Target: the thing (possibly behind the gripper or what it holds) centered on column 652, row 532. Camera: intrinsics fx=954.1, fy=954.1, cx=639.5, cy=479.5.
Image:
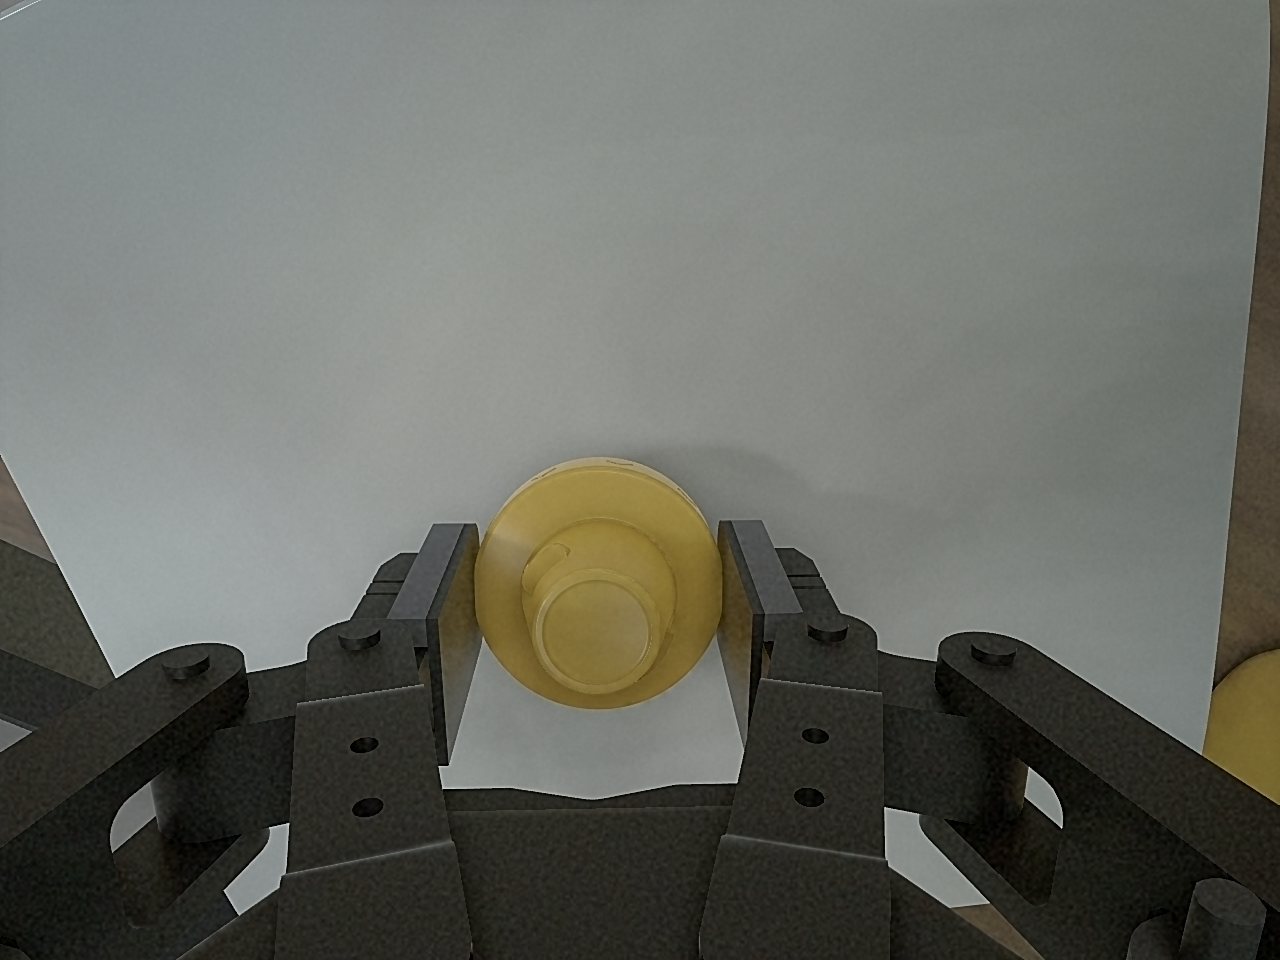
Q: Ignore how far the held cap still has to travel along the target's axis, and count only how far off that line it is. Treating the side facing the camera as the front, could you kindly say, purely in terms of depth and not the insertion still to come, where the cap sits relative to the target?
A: Behind it
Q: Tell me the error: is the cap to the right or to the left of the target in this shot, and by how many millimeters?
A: To the left, 10 millimeters
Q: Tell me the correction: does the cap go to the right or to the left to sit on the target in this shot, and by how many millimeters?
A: To the right, 10 millimeters
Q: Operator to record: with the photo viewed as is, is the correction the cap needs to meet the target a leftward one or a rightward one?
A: Rightward
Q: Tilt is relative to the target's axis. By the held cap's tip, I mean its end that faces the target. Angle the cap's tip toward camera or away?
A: toward
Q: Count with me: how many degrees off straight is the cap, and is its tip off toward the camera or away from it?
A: 16 degrees, away from the camera.
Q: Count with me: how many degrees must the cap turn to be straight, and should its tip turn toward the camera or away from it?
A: 16 degrees, toward the camera.
